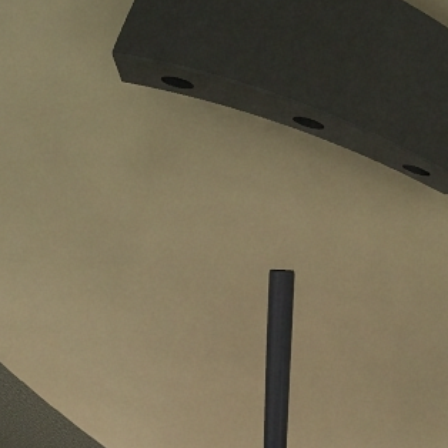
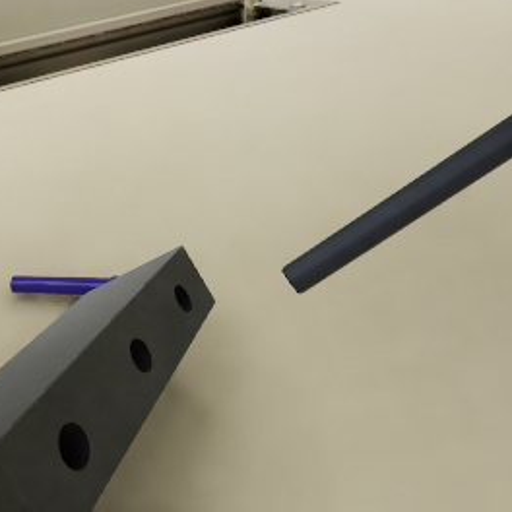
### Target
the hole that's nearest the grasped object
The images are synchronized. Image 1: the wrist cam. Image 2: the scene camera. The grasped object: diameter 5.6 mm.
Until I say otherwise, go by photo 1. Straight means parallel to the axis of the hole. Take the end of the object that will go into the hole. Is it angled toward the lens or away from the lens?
Away from the lens
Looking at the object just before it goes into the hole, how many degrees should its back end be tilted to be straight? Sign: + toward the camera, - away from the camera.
-4°
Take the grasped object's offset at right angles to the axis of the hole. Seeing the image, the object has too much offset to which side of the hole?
The right
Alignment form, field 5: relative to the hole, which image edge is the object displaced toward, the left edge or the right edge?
Right edge
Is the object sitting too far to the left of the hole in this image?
No
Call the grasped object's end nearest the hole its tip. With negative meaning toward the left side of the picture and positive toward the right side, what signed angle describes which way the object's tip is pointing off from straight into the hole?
-14°
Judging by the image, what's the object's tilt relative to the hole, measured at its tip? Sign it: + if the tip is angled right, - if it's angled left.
-14°
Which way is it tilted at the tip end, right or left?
left
